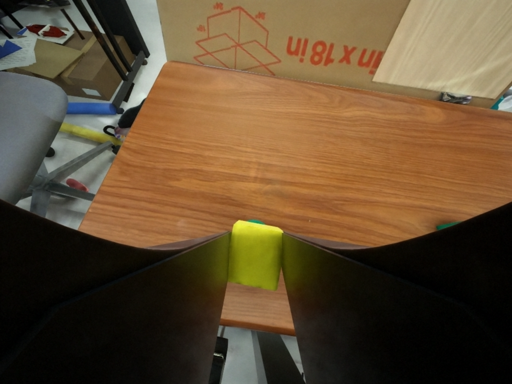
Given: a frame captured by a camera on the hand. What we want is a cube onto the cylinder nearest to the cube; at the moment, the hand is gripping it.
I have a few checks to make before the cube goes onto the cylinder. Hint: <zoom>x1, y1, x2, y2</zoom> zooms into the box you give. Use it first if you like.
<zoom>210, 210, 310, 310</zoom>
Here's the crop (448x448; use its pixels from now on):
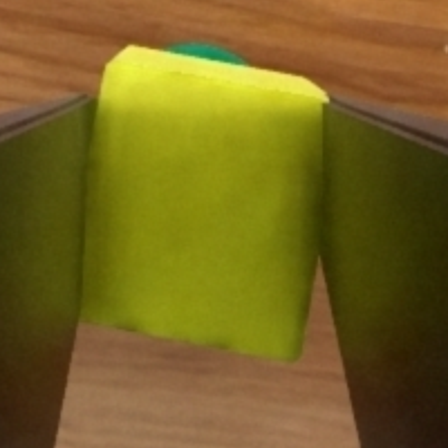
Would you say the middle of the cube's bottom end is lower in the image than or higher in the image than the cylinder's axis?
lower
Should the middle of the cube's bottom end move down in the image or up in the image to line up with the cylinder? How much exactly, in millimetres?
up, 5 mm
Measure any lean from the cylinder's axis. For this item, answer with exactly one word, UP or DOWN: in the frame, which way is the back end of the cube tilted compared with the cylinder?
DOWN
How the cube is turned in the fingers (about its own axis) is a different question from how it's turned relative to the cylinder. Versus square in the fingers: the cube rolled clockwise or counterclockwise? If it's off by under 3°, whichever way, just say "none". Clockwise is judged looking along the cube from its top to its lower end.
clockwise
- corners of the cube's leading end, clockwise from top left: (125, 42), (309, 77), (273, 278), (86, 241)
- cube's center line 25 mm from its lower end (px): (198, 203)
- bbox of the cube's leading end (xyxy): [86, 42, 309, 278]
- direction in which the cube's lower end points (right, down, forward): [-0.01, 0.09, 1.00]
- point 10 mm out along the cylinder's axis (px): (196, 124)
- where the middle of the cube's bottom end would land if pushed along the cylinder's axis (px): (197, 162)
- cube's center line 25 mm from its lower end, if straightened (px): (209, 140)
